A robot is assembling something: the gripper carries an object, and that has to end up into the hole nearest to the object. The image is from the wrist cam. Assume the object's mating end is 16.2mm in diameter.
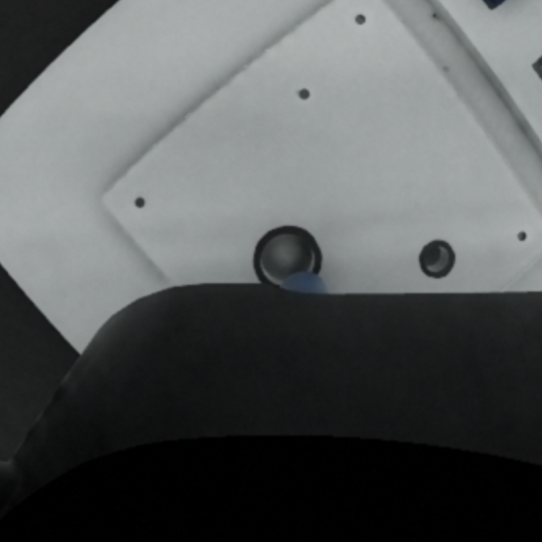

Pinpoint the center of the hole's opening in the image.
(287, 260)
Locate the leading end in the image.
(303, 295)
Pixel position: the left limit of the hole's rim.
(260, 261)
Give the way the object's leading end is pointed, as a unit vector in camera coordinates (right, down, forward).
[-0.09, -0.21, 0.97]
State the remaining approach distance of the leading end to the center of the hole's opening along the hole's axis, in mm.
Unclear when looking along the axis: roughly 0 to 8 mm. A side view would settle it.
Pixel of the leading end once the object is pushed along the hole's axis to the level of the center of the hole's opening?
(303, 293)
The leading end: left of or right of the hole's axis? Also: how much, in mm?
4.9 mm right
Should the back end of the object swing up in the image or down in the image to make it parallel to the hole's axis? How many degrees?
Hard to tell from this view: somewhere between 16 degrees up and 22 degrees down. A closer look or another angle would help.
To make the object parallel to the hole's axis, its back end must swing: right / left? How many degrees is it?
Hard to tell from this view: probably between 25 degrees left and 13 degrees right. A closer look or another angle would help.
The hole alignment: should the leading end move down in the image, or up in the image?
up
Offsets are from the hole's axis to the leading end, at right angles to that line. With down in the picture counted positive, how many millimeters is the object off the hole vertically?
10.8 mm
